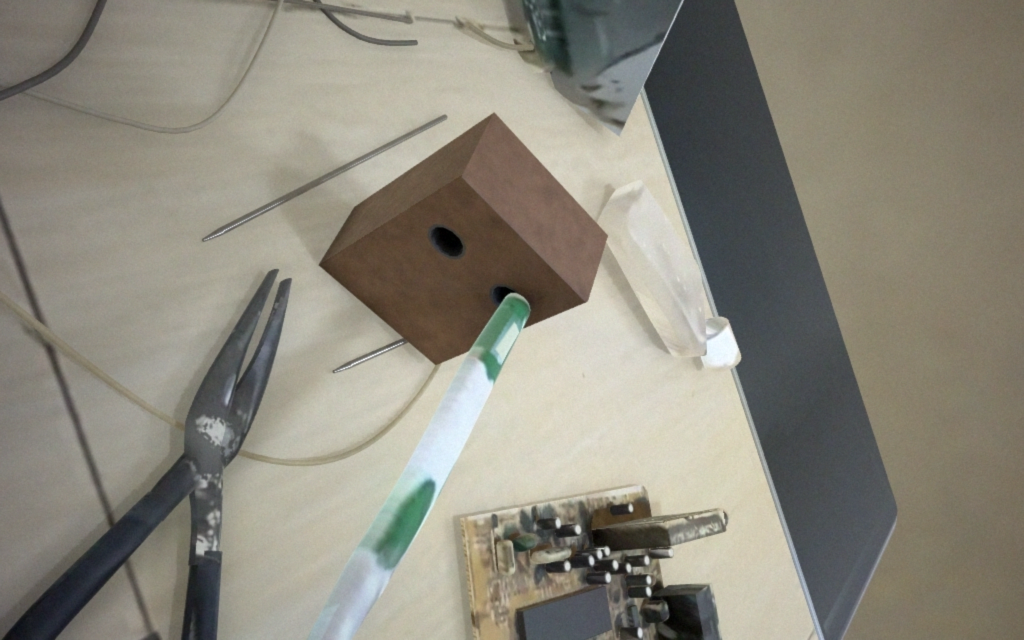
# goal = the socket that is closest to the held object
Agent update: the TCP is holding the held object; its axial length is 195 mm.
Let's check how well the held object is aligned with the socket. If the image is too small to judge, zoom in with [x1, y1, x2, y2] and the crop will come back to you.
[450, 270, 630, 450]
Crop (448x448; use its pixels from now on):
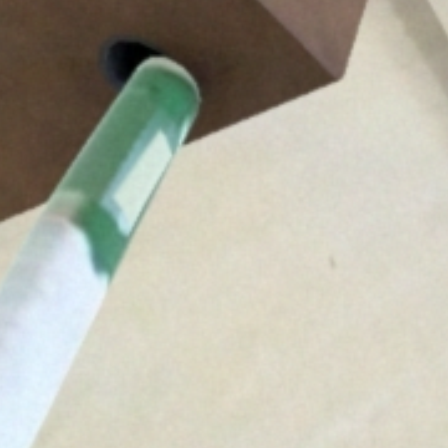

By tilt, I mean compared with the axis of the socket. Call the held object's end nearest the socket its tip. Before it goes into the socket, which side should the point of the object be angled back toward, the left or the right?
It should be angled back toward the left.
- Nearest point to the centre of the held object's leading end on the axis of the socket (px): [138, 84]

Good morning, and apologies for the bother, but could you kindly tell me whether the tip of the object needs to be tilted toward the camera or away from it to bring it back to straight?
Toward
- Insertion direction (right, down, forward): [0.27, -0.72, 0.63]
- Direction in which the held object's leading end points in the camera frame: [0.32, -0.57, 0.76]

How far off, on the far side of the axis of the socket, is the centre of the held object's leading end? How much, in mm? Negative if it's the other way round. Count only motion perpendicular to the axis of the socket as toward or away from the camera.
-1
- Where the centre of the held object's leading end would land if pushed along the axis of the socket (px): [172, 78]
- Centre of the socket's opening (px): [142, 74]
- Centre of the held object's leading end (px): [168, 89]
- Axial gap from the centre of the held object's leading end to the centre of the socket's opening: 2 mm
